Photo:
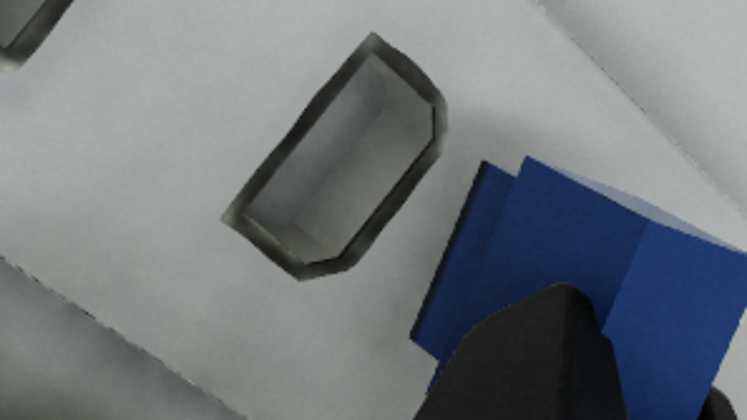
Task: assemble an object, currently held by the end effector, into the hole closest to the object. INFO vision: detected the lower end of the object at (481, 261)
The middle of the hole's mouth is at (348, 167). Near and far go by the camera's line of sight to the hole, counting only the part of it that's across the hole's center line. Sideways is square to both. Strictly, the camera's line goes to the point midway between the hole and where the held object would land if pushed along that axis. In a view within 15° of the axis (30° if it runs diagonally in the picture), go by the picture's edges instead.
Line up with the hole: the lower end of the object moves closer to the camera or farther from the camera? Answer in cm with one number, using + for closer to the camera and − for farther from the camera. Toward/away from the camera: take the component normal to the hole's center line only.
0.2
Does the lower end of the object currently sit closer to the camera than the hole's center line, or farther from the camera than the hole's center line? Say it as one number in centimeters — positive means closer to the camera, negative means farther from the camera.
-0.2
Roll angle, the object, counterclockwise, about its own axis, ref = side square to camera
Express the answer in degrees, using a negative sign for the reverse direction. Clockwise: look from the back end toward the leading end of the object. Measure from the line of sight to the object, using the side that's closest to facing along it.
12
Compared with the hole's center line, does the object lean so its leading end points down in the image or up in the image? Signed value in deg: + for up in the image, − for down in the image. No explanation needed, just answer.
-1
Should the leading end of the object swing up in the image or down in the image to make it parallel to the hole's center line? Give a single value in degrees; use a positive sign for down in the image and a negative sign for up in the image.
-1
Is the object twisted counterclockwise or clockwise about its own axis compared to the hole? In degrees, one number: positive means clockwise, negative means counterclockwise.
-18
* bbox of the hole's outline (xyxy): [244, 54, 435, 264]
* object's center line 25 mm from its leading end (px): (644, 366)
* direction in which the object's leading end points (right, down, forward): [-0.51, -0.33, 0.79]
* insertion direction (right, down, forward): [-0.51, -0.36, 0.78]
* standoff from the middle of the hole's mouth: 2.3 cm
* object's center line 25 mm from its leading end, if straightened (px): (643, 375)
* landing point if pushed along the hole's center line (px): (366, 179)
